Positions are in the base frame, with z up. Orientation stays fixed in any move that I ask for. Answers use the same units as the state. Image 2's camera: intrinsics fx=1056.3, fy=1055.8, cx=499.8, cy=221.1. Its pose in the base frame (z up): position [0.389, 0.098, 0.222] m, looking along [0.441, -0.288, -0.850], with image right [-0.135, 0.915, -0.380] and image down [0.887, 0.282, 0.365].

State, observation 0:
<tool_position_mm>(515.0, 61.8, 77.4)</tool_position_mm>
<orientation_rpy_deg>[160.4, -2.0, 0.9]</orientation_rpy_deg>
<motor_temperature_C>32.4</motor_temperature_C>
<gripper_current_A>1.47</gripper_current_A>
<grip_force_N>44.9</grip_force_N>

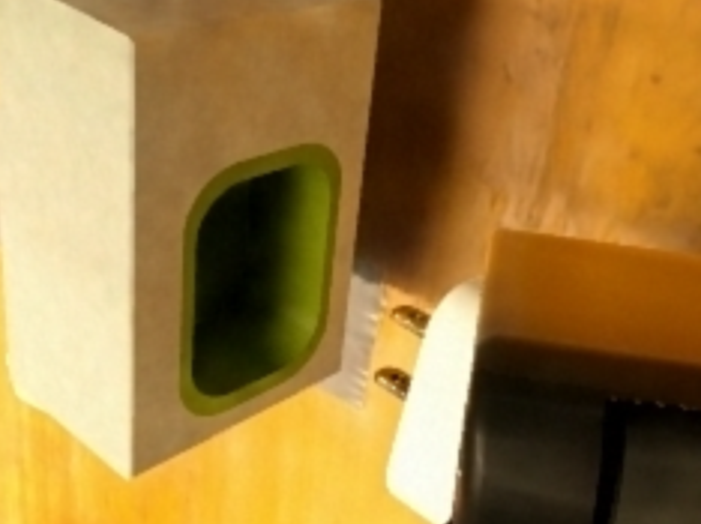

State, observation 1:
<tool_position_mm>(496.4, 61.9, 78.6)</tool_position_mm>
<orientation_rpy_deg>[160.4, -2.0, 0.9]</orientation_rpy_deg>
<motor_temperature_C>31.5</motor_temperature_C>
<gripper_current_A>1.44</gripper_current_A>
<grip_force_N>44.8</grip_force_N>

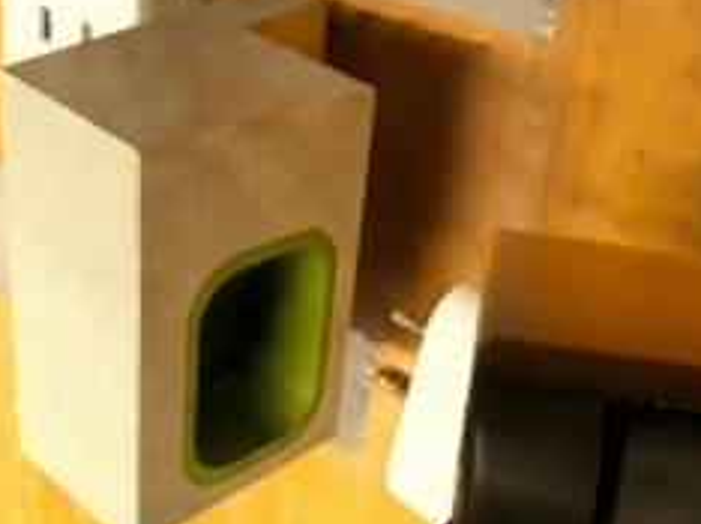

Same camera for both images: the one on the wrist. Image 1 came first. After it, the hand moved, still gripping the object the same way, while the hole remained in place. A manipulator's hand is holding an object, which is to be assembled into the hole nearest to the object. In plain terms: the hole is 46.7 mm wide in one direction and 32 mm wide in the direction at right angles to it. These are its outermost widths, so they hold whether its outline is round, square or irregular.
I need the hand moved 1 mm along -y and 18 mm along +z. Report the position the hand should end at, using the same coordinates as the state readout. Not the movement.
(496.4, 60.9, 96.6)
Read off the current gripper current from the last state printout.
1.44 A
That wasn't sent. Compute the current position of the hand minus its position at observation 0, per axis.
(-18.6, 0.1, 1.2)
